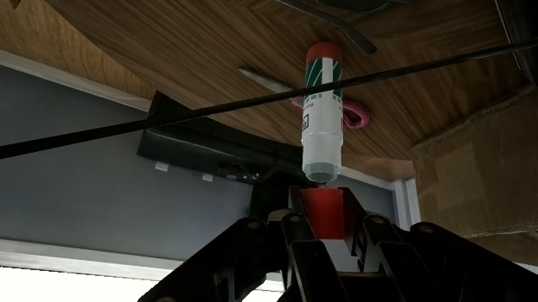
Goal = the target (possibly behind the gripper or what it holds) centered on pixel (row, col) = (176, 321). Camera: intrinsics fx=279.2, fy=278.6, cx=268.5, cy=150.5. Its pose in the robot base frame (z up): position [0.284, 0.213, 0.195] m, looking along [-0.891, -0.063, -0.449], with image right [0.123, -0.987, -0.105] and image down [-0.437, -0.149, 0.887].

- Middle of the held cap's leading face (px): [319, 191]
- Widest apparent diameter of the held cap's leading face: 46 px
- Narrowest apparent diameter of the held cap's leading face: 8 px
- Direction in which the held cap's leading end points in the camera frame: [0.02, -0.95, 0.31]
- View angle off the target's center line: 68 degrees
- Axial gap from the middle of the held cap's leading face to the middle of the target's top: 10.4 mm
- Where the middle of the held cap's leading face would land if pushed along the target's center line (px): [320, 175]
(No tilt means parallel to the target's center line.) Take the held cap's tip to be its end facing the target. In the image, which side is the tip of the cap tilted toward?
Left
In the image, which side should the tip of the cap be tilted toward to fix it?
Right
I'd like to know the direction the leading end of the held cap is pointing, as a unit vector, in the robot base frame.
[0.14, 0.10, -0.98]
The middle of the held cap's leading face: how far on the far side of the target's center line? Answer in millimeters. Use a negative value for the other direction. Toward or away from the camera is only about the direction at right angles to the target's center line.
-2.4
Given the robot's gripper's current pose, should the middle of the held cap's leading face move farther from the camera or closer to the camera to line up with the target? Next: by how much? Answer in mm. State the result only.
Farther, 2.4 mm
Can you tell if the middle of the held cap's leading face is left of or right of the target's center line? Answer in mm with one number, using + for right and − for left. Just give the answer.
-0.6
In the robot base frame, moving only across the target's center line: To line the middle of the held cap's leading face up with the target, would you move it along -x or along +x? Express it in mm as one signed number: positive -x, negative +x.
2.1
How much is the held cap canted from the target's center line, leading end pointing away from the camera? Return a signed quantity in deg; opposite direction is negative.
-10
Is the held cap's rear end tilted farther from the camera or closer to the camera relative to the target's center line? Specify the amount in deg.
Farther, 10 degrees
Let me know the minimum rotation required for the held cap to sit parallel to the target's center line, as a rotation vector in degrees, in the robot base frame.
[-6, 8, 0]
